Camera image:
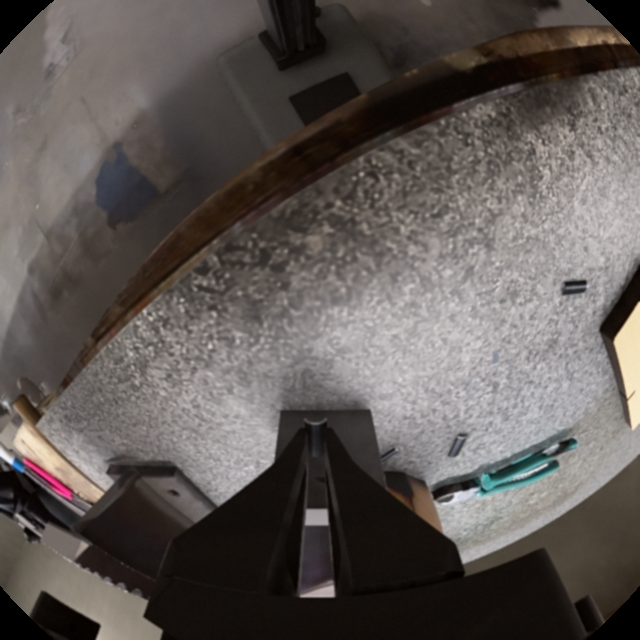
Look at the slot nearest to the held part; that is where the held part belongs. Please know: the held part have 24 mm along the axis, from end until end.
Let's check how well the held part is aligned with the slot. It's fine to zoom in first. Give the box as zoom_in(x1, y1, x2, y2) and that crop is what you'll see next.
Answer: zoom_in(270, 400, 380, 510)
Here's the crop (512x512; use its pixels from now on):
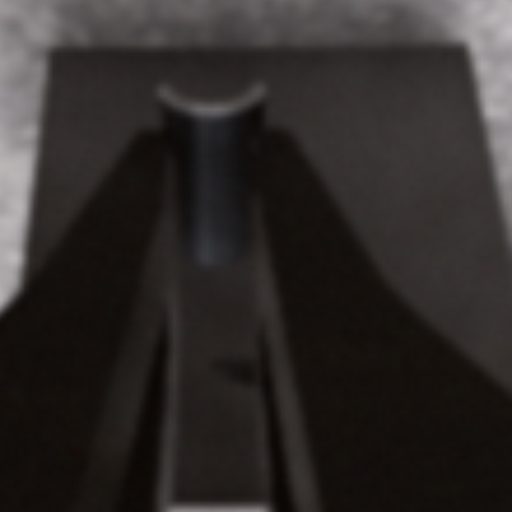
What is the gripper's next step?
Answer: Tilt the held part's tail end 4° further from the camera, pivoting on its leading end. Shift the held part 4.1 mm to the right and 2.0 mm nearer to the camera. Then slide it straight in.
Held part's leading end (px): [217, 254]
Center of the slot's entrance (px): [257, 372]
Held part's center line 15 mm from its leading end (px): [214, 162]
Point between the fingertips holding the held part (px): [215, 180]
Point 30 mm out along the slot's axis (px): [265, 194]
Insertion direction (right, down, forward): [-0.01, 0.89, 0.45]
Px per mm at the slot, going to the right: 9.9
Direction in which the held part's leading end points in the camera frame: [0.01, 0.86, 0.51]
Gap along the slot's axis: 18.2 mm
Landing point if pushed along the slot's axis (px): [217, 355]
